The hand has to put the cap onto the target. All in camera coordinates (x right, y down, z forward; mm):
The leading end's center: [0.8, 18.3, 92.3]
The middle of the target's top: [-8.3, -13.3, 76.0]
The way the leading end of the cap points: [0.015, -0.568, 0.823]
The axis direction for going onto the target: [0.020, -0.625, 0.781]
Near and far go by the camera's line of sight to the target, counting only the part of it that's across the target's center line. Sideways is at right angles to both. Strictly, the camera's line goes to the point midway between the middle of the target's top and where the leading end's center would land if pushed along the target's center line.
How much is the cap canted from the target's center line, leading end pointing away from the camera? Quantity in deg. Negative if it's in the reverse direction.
4
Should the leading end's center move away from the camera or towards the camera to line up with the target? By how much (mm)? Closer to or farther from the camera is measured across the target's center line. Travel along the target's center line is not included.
34 mm towards
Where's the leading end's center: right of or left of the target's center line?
Right
